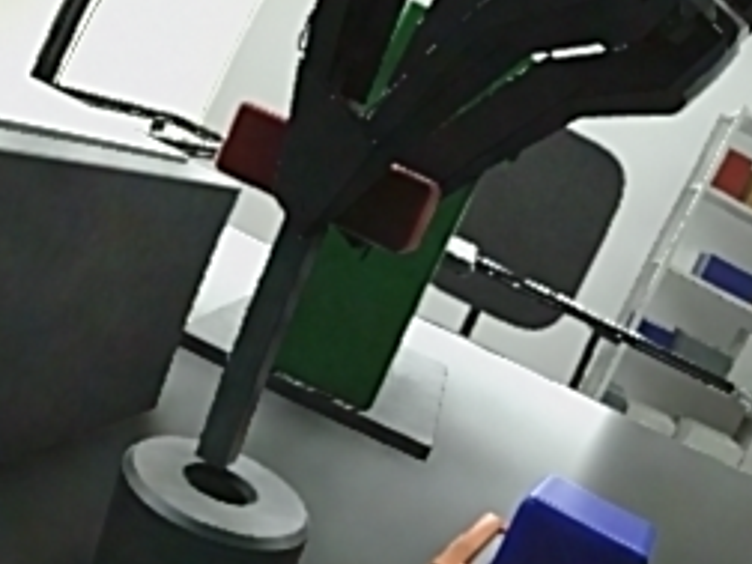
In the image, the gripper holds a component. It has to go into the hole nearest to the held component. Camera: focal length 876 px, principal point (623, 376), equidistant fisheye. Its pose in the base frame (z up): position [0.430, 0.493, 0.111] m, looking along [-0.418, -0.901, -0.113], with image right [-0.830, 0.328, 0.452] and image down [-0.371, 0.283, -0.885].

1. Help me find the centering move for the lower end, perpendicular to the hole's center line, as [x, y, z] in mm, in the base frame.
[-2.7, 7.4, 0.0]
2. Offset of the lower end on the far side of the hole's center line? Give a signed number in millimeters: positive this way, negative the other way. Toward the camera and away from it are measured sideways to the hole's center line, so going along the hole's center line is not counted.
+7.2
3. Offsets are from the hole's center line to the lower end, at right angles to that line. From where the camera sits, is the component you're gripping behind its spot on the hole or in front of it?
Behind
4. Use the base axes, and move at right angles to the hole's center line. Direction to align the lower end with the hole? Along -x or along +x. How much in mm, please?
2.7 mm -x
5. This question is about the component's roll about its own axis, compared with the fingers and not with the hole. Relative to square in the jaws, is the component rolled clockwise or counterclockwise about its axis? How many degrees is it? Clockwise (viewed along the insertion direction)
Can't tell exactly from this view: probably between 8° clockwise and 32° counterclockwise. I'd look again from closer, or from another side.
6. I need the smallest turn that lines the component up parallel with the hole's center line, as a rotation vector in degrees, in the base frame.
[0, -1, 0]
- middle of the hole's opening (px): (220, 483)
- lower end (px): (215, 459)
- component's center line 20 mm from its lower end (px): (244, 377)
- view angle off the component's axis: 68°
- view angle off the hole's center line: 66°
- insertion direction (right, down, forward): [-0.45, 0.88, 0.11]
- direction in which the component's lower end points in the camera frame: [-0.43, 0.89, 0.12]
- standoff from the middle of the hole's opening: 1.7 mm
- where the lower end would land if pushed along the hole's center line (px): (212, 466)
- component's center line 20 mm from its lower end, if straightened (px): (246, 378)
